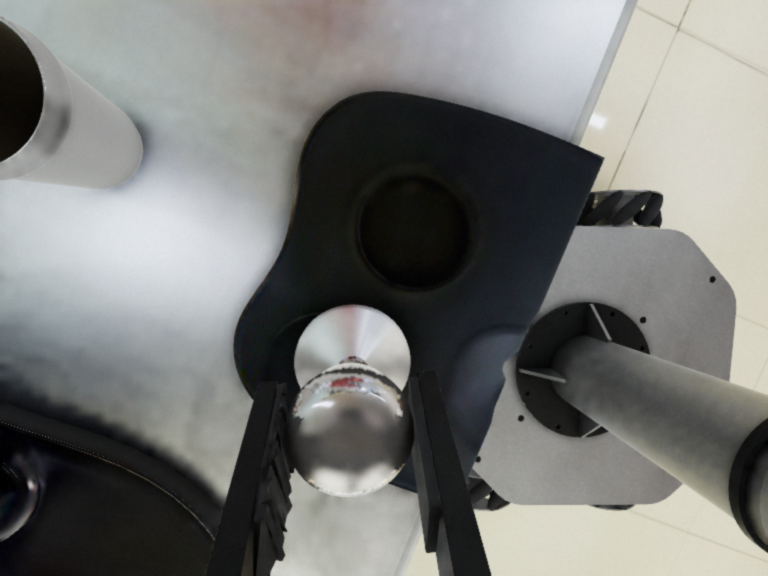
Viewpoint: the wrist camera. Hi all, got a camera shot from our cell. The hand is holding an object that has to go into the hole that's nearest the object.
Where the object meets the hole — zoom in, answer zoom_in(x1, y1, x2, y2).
zoom_in(190, 170, 520, 500)
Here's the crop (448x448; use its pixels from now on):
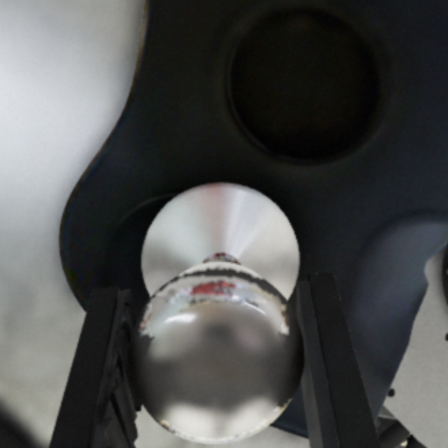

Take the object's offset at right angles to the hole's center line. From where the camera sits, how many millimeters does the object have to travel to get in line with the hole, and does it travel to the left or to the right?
13.4 mm, to the left

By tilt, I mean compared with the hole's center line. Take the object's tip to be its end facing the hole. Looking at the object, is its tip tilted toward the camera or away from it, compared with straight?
toward

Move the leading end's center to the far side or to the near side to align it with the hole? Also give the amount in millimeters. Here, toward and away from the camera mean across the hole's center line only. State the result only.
12.9 mm to the far side

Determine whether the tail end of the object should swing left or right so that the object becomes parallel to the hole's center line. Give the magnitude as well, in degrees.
0.9 degrees left
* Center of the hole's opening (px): (182, 276)
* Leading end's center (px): (221, 258)
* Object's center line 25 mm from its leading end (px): (220, 282)
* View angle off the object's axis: 18.3 degrees
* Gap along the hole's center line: 11.2 mm
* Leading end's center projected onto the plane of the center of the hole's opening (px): (221, 250)
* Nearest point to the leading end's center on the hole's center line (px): (179, 284)
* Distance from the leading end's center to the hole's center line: 18.6 mm
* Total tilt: 4.0 degrees
